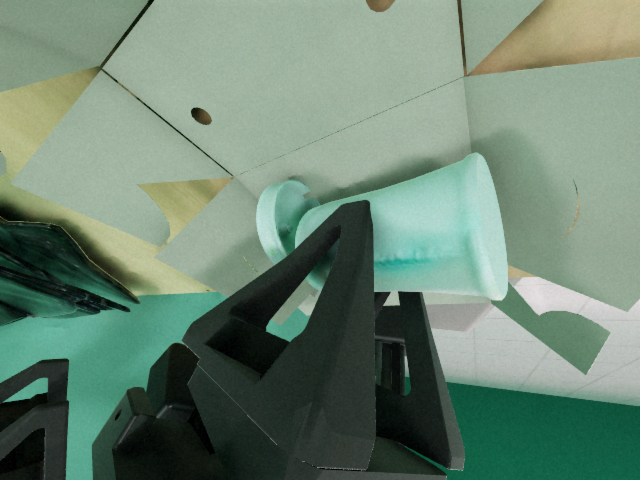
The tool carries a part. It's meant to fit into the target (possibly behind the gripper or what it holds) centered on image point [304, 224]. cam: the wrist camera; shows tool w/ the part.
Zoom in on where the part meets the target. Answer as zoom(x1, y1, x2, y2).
zoom(160, 40, 540, 420)
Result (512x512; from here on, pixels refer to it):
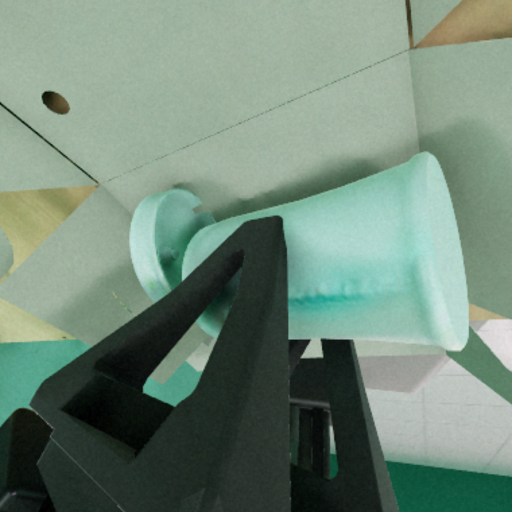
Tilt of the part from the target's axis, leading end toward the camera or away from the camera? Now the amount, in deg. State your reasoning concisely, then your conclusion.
If it were straight, the part would be seen about 61° from end-on
It's seen about 49° from end-on
Its tail end leans 61 - 49 = 12° toward the camera, so its leading end points away from the camera
Answer: away, 12 deg
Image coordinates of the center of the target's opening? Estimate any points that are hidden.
[194, 248]
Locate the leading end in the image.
[225, 281]
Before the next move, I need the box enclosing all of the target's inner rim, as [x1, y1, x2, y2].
[155, 191, 223, 306]
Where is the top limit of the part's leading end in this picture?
[214, 224]
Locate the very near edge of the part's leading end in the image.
[183, 292]
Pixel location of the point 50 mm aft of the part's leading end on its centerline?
[347, 263]
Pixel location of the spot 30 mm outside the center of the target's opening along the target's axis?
[260, 232]
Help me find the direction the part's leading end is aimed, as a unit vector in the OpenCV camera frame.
[-0.73, 0.13, 0.67]
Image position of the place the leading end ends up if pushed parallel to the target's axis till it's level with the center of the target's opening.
[205, 284]
